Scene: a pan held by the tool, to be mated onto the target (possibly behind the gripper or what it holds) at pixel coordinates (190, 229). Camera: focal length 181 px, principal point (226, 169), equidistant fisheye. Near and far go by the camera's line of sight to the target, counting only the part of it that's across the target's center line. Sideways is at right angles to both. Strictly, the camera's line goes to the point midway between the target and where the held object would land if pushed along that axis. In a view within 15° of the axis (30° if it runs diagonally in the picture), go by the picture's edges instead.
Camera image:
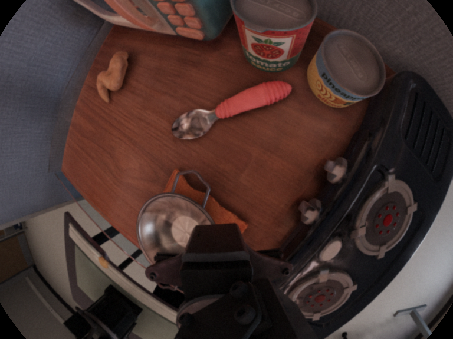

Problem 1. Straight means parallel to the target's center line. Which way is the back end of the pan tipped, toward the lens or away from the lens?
Toward the lens
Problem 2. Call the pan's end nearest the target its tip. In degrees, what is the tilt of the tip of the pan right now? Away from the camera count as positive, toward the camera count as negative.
+5°
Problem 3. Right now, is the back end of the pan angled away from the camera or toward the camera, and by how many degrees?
Toward the camera, 5 degrees
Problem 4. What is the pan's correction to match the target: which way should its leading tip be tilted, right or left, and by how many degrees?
Left, 7 degrees
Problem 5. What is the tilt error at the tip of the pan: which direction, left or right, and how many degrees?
Right, 7°
